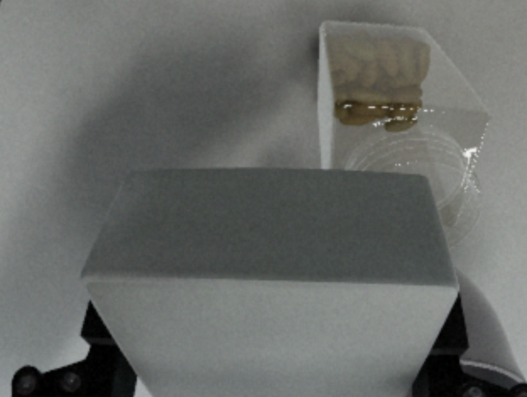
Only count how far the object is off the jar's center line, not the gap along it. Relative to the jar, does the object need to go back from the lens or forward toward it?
Back from the lens, 28 mm.

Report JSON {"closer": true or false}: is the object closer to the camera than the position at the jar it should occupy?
{"closer": true}

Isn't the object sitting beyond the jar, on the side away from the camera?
No

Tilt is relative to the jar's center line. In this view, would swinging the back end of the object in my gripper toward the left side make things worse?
Yes

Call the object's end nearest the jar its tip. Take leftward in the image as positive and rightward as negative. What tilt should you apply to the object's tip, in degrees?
2°

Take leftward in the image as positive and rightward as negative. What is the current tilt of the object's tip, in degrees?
-2°

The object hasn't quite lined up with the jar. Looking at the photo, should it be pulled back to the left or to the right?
It should be pulled back to the right.

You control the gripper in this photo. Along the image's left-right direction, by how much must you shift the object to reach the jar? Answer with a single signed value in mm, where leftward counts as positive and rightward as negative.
-39 mm
